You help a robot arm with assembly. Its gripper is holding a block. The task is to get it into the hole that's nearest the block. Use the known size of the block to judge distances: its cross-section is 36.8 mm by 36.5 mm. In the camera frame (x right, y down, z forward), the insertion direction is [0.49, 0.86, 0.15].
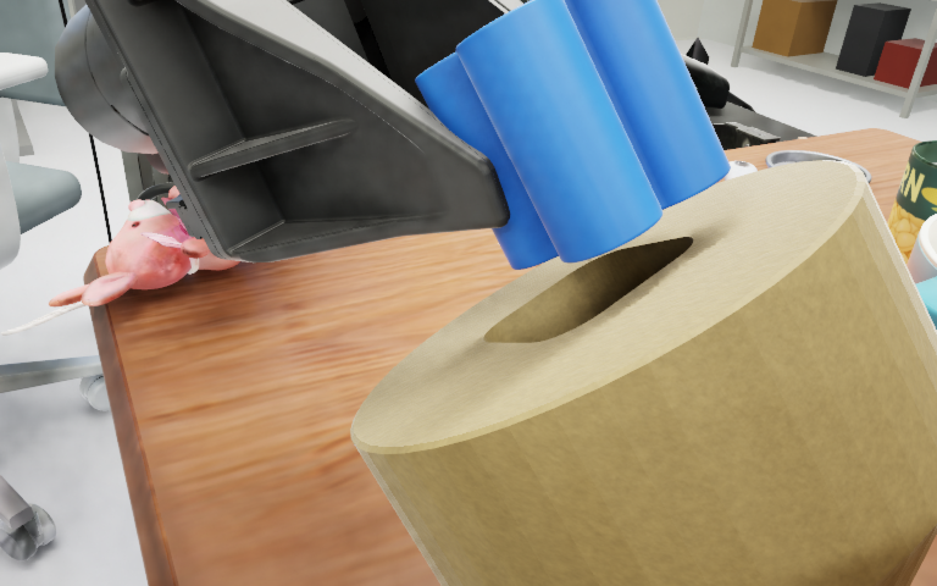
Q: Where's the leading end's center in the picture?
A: (616, 219)
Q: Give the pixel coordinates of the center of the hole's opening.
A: (582, 290)
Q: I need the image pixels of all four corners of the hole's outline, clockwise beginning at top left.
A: (468, 342), (599, 253), (715, 230), (559, 342)
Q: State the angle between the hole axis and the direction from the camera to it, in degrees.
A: 77
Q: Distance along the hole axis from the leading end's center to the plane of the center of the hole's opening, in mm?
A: 10 mm
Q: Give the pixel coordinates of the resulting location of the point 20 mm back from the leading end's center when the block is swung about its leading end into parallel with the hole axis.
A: (565, 123)
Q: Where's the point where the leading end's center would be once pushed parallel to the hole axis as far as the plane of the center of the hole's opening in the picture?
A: (640, 265)
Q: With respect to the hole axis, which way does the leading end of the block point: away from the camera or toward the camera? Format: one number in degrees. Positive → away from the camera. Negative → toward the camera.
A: 2
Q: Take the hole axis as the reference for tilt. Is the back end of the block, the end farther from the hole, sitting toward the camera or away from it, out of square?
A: Toward the camera
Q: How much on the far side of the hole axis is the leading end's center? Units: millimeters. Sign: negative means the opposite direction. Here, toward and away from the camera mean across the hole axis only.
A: -3
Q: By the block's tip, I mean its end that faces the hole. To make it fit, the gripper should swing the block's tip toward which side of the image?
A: Right
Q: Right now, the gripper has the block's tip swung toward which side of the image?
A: Left
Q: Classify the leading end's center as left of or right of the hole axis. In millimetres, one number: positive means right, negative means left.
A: 12
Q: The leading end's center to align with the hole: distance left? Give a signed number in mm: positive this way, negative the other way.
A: 12
